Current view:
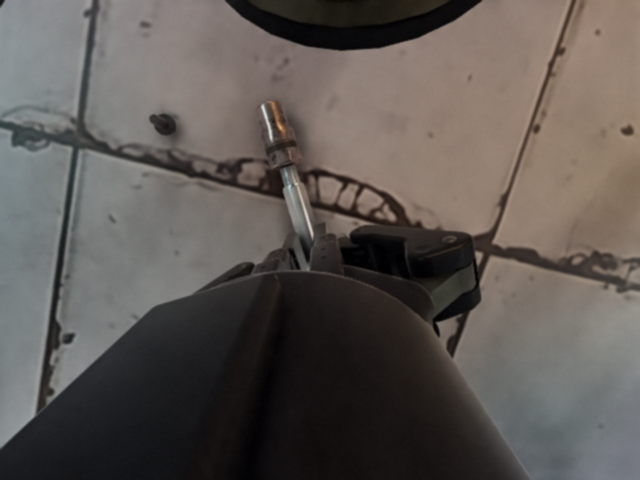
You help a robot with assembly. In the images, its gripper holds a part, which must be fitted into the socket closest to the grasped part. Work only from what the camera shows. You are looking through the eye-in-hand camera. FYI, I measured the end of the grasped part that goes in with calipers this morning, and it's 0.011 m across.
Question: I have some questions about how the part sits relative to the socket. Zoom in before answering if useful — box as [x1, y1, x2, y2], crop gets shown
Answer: [250, 120, 350, 220]
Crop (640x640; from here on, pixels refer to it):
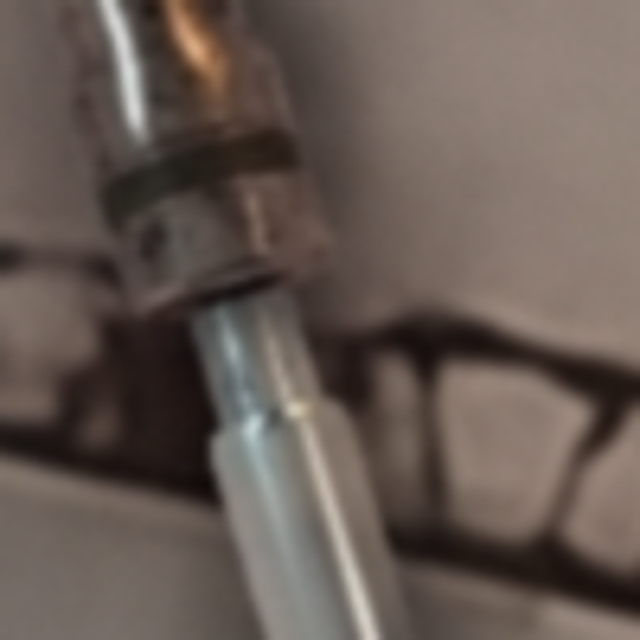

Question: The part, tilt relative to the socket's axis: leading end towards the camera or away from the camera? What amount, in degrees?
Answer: 4° away

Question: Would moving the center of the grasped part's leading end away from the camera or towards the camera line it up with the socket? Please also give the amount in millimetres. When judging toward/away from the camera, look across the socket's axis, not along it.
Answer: Unclear from this view: somewhere between 14.0 mm towards and 4.0 mm away. A closer look or another angle would help.
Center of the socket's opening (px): (236, 290)
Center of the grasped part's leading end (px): (241, 310)
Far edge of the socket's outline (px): (239, 299)
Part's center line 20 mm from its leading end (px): (297, 494)
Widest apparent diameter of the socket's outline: 121 px
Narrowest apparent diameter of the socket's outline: 19 px
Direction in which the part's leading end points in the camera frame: [-0.29, -0.95, -0.06]
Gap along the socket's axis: 1.7 mm
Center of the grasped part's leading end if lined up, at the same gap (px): (241, 306)
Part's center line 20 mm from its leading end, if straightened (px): (300, 494)
